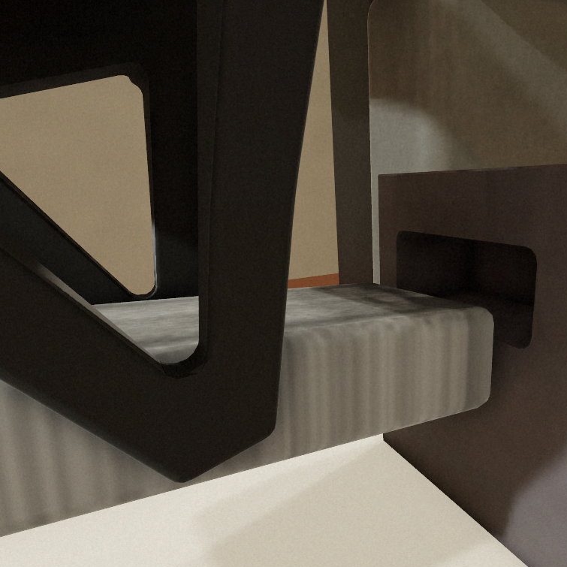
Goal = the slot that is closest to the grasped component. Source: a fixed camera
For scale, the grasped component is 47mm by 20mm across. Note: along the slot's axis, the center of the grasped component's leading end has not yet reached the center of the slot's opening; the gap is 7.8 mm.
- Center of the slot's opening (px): (452, 281)
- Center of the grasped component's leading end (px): (425, 333)
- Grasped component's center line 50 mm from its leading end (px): (204, 367)
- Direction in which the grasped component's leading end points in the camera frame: [0.87, -0.10, 0.48]
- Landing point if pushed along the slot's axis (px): (451, 327)
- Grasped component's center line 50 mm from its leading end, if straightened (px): (205, 382)
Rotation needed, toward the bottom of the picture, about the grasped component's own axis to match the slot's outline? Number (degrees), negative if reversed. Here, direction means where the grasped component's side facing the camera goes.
+3
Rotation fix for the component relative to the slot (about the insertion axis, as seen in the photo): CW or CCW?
CW
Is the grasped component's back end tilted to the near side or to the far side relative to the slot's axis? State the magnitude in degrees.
Near side, 1°
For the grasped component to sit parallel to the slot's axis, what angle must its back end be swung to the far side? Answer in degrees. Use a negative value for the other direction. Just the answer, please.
+1
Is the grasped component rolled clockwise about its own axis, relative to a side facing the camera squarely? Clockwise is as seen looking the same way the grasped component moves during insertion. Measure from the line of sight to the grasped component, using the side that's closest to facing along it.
Yes
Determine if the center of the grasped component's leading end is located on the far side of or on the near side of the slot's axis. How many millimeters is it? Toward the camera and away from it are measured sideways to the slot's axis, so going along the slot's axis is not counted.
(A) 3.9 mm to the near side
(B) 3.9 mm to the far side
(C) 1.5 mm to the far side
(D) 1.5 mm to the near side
B
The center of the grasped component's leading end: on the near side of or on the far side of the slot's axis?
Far side
